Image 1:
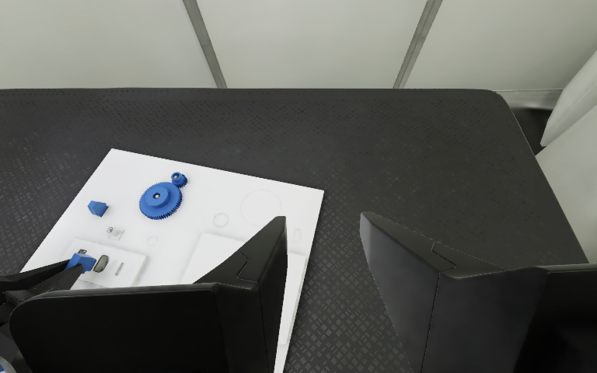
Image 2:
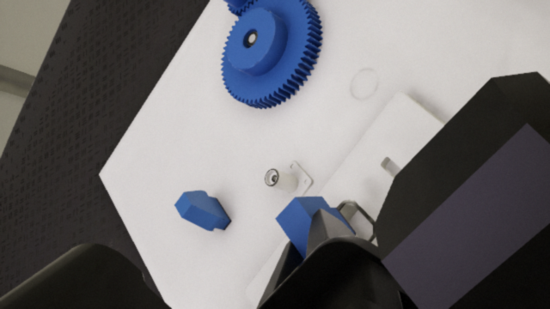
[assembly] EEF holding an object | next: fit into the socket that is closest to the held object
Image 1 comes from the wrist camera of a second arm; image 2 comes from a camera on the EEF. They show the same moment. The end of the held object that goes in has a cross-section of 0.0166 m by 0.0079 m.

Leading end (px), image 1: (91,264)
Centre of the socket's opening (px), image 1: (101,263)
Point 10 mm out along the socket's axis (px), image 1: (96,261)
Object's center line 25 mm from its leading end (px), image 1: (73,262)
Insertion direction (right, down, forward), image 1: [0.03, 0.51, 0.86]
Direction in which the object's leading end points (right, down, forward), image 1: [0.19, 0.35, 0.92]
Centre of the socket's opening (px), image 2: (353,224)
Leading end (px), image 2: (339,226)
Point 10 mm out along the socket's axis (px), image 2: (339,220)
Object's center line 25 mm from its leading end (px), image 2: (302,230)
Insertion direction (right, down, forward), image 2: [0.65, 0.25, 0.72]
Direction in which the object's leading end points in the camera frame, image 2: [0.60, 0.04, 0.80]
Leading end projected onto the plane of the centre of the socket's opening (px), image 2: (362,232)
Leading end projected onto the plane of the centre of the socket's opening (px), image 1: (99,267)

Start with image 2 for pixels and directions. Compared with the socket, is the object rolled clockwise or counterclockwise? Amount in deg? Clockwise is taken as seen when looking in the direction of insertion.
Clockwise, 9.6°

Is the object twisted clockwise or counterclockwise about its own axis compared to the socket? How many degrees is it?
Clockwise, 9.6°

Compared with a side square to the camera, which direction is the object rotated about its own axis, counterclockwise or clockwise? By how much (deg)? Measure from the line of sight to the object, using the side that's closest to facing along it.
Counterclockwise, 34.2°

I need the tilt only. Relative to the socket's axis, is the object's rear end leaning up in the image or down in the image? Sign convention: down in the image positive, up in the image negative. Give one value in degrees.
11.0

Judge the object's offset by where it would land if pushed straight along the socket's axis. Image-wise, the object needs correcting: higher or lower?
Higher

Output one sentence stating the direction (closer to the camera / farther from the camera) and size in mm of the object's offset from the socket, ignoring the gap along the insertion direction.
The object is 5 mm closer to the camera.

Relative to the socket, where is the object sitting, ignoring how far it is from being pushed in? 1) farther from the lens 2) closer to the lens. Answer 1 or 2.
2

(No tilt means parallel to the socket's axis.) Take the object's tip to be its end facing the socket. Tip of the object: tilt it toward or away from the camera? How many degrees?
Toward, 6.8°

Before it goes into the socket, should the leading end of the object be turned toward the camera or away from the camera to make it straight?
toward
